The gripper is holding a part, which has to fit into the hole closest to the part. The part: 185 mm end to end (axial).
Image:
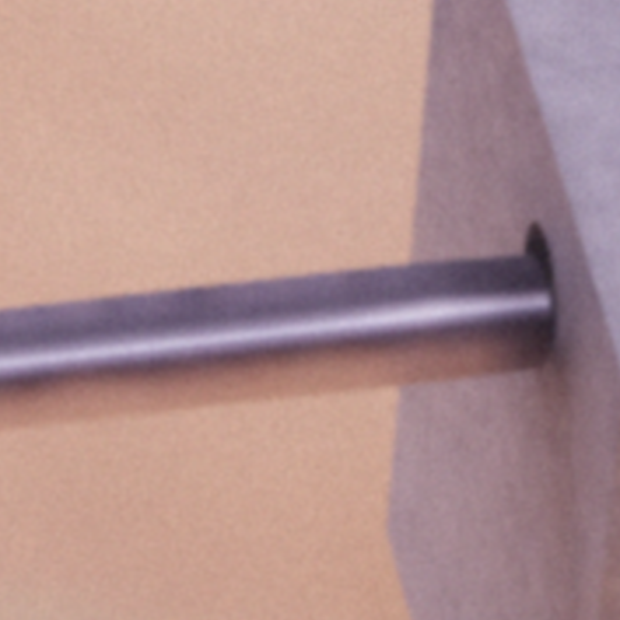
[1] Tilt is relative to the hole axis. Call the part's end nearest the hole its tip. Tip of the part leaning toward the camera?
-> No

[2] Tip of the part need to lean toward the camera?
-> Yes

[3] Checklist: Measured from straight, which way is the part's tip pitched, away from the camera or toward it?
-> The tip is pitched 5.8° away from the camera.

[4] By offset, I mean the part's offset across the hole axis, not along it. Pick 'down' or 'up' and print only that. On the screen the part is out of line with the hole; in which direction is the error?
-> down

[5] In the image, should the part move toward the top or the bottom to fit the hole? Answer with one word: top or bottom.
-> top
